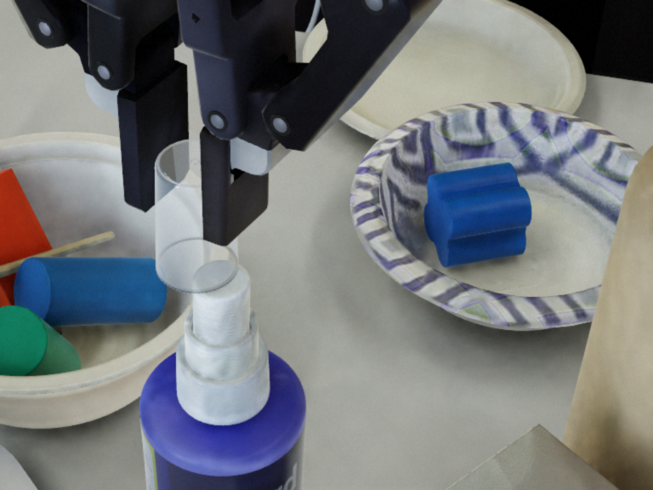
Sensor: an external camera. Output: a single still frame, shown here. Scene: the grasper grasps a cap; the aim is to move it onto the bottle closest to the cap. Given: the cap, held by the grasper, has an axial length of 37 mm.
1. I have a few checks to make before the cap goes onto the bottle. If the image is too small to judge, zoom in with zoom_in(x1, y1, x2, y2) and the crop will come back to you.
zoom_in(90, 140, 290, 340)
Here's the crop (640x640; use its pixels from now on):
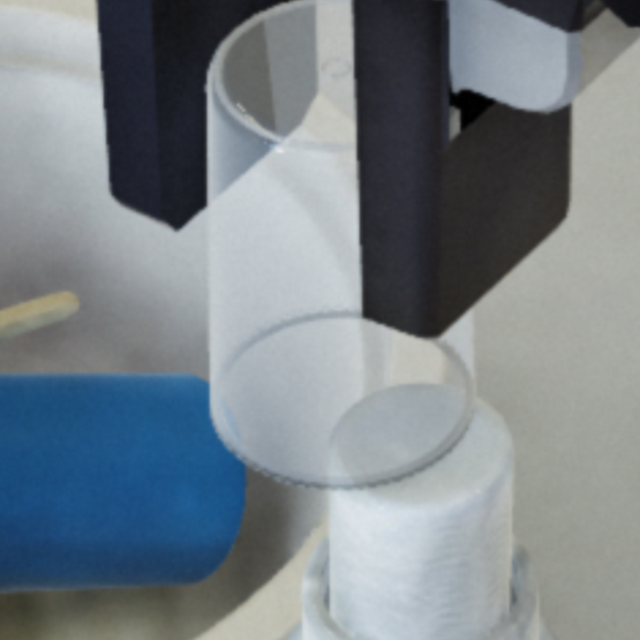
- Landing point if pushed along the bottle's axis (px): [343, 406]
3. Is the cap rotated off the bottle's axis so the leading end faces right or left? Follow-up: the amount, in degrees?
Left, 1°
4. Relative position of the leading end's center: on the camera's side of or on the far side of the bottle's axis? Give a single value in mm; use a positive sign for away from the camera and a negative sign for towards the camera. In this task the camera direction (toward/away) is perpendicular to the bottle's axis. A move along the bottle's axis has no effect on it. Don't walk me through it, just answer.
4.7
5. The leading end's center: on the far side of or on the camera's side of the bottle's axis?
Far side
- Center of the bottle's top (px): [420, 442]
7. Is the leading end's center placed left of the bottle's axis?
Yes
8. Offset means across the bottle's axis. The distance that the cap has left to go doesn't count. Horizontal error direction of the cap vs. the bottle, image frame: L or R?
L
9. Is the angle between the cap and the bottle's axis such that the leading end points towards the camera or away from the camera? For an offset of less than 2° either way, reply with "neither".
neither
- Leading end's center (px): [343, 399]
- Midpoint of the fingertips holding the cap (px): [348, 208]
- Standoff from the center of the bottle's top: 0.9 mm
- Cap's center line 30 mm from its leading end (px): [337, 132]
